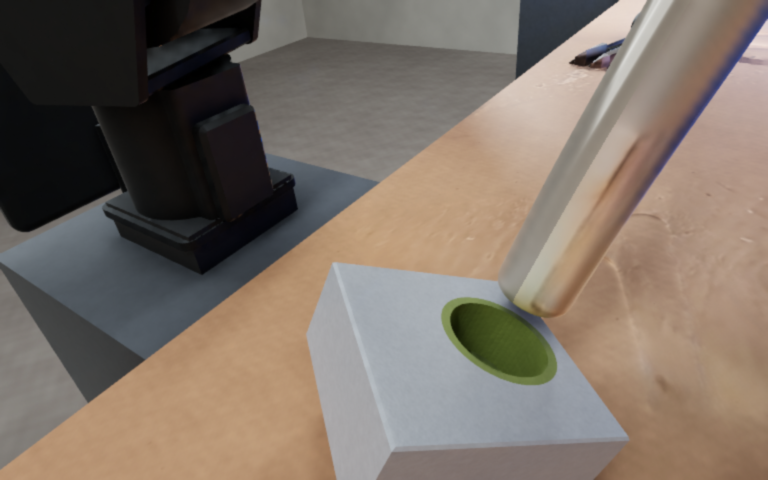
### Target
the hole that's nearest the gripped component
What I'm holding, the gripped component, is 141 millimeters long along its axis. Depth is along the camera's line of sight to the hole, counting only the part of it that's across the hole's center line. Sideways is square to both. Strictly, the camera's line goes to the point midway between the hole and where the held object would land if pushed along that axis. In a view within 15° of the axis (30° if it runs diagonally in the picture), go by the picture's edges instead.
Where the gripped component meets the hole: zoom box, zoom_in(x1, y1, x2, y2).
zoom_in(270, 0, 730, 460)
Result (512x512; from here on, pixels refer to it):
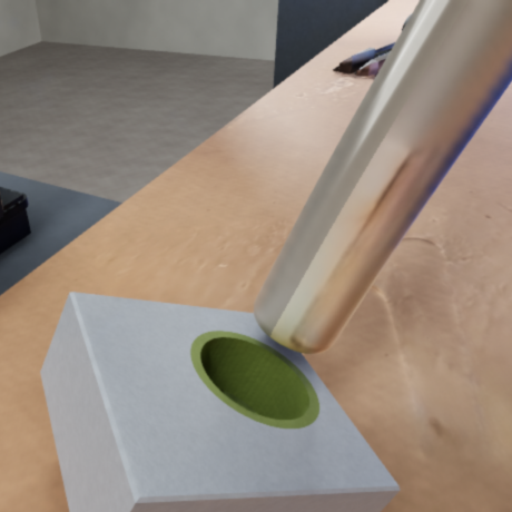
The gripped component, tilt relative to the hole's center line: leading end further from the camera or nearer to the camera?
Further
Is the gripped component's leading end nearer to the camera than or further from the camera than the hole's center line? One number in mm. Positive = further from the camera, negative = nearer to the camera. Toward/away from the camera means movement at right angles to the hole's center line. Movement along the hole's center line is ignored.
13.5
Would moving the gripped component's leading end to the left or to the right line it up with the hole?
Left
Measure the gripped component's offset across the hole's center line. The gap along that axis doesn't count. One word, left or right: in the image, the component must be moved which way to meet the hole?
left
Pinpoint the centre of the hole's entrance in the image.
(254, 375)
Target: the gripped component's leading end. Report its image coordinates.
(289, 328)
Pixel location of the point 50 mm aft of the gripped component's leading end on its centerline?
(420, 115)
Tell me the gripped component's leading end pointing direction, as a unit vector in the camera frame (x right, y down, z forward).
[-0.30, 0.80, 0.53]
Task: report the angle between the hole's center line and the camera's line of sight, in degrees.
57°
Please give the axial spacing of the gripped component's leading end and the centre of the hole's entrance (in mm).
6.6 mm
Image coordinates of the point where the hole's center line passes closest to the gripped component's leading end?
(269, 352)
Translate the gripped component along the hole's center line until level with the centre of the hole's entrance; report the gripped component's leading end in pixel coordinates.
(275, 350)
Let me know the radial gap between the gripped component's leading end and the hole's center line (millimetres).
13.5 mm
